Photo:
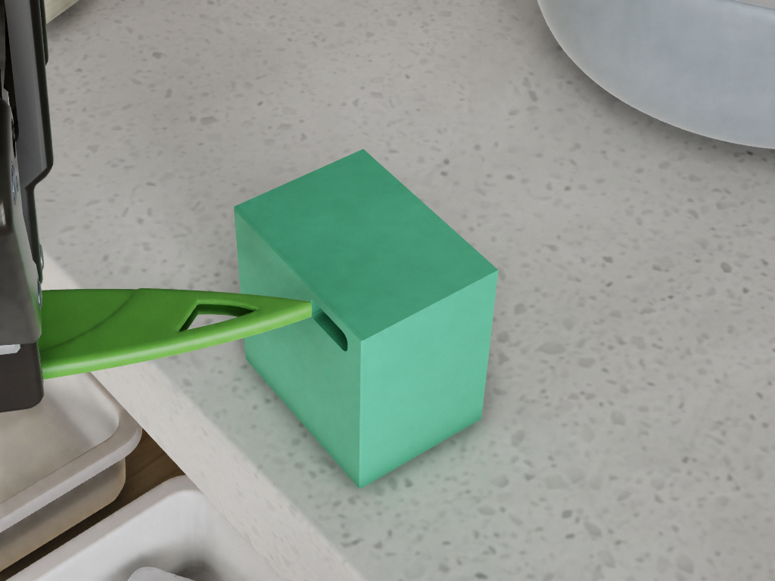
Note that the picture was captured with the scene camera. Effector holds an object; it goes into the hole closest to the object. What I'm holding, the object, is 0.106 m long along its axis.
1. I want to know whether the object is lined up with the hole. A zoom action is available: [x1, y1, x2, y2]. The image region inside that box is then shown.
[100, 170, 450, 520]
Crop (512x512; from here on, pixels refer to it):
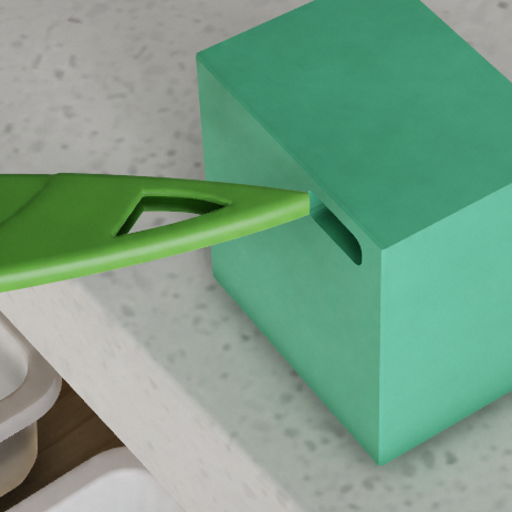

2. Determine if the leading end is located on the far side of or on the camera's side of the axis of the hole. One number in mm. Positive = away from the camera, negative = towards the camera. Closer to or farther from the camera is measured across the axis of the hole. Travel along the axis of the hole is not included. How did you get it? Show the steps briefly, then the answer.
Leading end at (309, 203), hole at (333, 227)
Gap along the axis ≈ 5.8 mm
Pushed straight in, it lands at (339, 188)
Its miss has a component of 23.0 px towards the camera
Scale that way ≈ 2.47 px/mm
Offset = 23.0 / 2.47 = 9.3 mm
=> -9.3

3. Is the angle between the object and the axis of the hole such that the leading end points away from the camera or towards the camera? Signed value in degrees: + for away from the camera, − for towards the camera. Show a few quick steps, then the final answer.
If it were straight, the object would be seen about 68° from end-on
It's seen about 85° from end-on
Its tail end leans 85 - 68 = 17° away from the camera, so its leading end points towards the camera
=> -17

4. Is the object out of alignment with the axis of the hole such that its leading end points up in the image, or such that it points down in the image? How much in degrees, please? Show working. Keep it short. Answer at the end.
Leading end at (309, 203)
30 mm back along its center line: (112, 218)
If it were straight, that would be at (140, 288)
The difference has a component of 76.6 px up in the image
At about 6.69 px/mm, that's 76.6 / 6.69 = 11.4 mm
Its tail end leans asin(11.4 / 30) = 22° that way, so its leading end points down in the image
=> down, 22°
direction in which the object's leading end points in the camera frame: [0.99, -0.07, 0.15]
